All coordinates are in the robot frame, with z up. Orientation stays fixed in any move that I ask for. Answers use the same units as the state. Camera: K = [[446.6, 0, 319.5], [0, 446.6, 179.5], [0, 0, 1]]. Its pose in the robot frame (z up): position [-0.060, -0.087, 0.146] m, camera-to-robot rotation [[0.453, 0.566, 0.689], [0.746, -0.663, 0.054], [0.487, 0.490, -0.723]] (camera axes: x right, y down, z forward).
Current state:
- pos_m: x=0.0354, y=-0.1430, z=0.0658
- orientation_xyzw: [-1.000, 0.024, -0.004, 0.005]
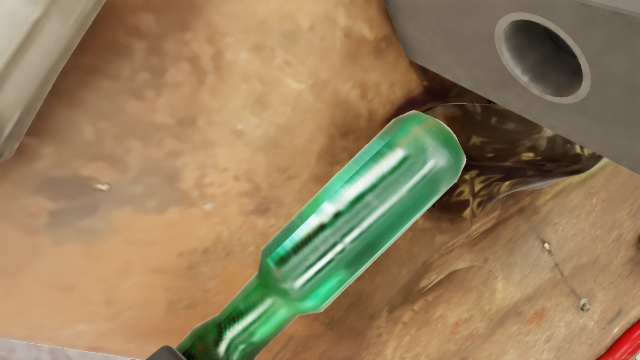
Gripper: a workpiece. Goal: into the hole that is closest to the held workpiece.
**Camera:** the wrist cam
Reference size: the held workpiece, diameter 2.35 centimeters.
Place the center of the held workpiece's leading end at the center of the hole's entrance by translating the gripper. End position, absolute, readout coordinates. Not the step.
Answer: x=0.0371, y=-0.1108, z=0.0680
